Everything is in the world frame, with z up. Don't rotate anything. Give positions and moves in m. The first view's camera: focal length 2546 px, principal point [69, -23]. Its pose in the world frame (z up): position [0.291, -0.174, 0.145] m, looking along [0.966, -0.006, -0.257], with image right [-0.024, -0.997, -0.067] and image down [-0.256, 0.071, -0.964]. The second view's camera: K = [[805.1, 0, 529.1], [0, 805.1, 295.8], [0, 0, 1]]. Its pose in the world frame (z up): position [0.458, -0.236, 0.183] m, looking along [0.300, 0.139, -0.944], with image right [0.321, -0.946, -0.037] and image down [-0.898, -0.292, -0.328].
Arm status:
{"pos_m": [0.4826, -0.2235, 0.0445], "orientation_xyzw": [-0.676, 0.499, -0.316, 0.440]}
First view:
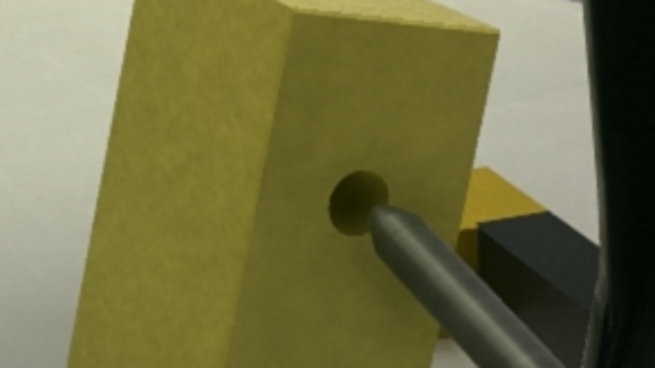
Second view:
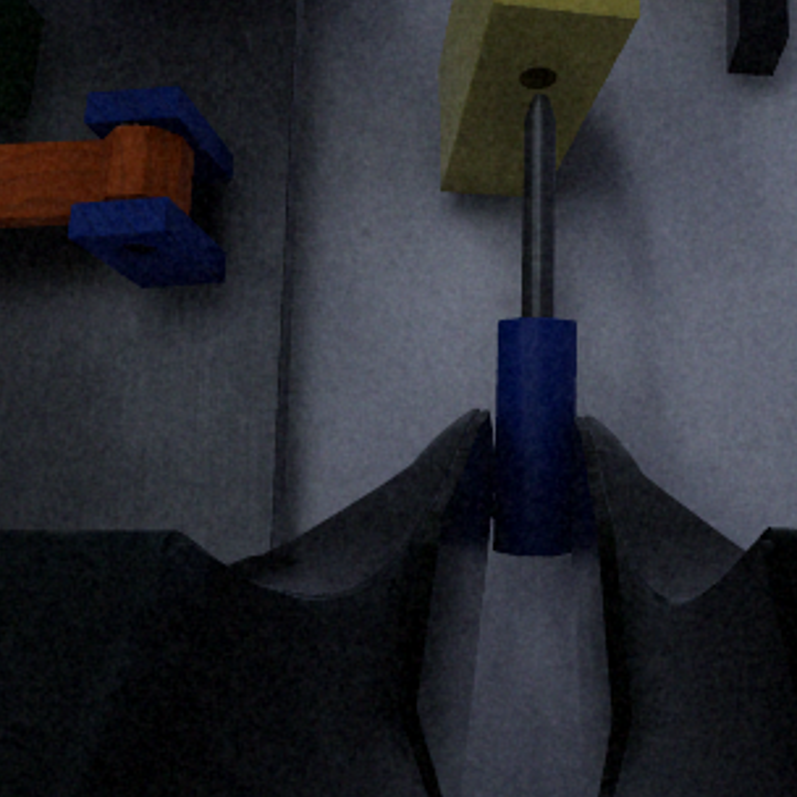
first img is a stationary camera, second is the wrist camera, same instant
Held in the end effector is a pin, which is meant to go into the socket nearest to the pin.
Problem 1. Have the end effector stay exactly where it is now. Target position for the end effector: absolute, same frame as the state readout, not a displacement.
[0.4826, -0.2235, 0.0445]
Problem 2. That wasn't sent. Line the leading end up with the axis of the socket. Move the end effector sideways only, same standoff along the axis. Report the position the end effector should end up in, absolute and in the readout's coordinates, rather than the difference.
[0.4825, -0.2233, 0.0446]
